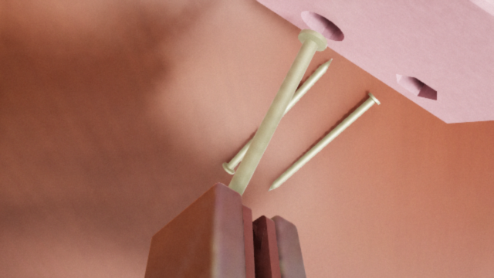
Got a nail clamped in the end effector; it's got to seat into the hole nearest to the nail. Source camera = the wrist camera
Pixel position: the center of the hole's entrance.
(322, 26)
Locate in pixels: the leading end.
(313, 38)
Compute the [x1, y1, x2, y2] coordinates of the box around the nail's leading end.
[299, 28, 327, 47]
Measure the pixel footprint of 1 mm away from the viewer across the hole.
1.7
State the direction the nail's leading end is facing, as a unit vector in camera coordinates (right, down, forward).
[0.46, -0.87, 0.20]
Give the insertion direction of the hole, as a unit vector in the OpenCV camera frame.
[0.53, -0.85, 0.02]
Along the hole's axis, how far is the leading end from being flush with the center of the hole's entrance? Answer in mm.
3.6 mm
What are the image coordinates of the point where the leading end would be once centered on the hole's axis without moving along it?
(313, 41)
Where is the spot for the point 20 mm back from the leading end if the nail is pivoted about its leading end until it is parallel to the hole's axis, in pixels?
(259, 124)
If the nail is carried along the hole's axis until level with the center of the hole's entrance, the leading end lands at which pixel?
(323, 23)
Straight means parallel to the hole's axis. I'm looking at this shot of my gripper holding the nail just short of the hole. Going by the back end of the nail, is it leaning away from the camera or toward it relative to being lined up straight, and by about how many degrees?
Toward the camera, 10°
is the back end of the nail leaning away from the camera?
no
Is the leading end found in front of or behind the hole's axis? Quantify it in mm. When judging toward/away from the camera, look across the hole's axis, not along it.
In front, 1.9 mm
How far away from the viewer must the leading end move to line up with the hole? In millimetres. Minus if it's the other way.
1.9
